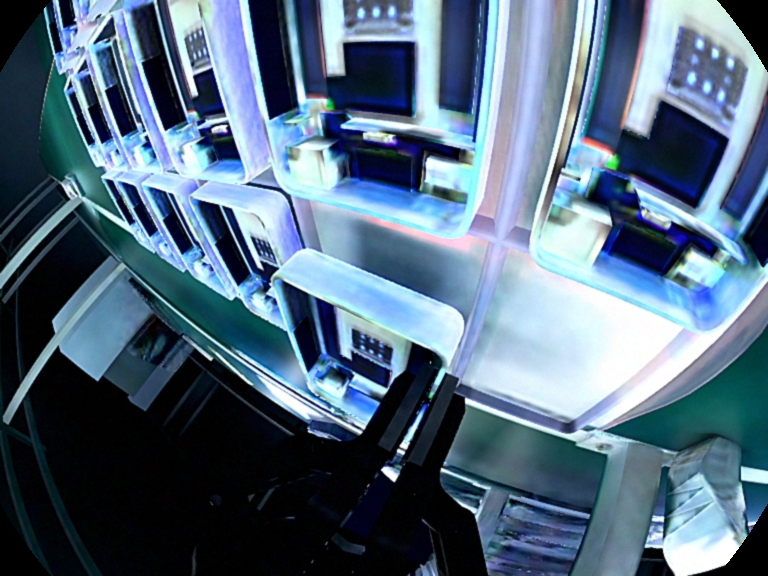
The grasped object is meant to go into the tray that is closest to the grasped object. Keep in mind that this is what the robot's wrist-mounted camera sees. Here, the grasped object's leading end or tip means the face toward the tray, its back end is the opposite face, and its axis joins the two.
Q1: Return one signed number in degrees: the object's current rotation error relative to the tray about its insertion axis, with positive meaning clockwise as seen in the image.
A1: 4.8

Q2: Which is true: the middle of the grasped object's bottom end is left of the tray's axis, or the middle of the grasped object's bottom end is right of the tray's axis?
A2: right

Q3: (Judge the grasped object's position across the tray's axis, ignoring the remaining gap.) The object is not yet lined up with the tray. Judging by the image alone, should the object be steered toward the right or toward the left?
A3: Toward the left

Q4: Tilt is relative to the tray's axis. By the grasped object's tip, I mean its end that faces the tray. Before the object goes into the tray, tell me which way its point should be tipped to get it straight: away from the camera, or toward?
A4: Toward

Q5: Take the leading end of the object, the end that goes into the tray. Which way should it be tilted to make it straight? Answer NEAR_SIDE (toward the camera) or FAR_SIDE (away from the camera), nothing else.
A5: NEAR_SIDE

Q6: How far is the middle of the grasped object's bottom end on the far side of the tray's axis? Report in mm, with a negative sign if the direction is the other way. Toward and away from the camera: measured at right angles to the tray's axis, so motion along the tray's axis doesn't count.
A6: 5

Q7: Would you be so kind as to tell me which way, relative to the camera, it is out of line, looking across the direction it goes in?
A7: Away from the camera

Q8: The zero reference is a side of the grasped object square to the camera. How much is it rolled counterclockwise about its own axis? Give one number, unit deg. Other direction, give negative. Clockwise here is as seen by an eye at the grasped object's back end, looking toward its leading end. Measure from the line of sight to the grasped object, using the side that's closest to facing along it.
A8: 14.4
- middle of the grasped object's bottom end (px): (373, 351)
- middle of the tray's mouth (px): (386, 311)
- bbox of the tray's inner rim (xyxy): [293, 190, 493, 390]
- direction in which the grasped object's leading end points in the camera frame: [0.46, -0.64, 0.61]
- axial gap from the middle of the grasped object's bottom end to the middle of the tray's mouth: 19 mm
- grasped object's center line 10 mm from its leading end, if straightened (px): (363, 368)
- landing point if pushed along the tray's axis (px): (392, 321)
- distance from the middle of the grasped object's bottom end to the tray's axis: 7 mm
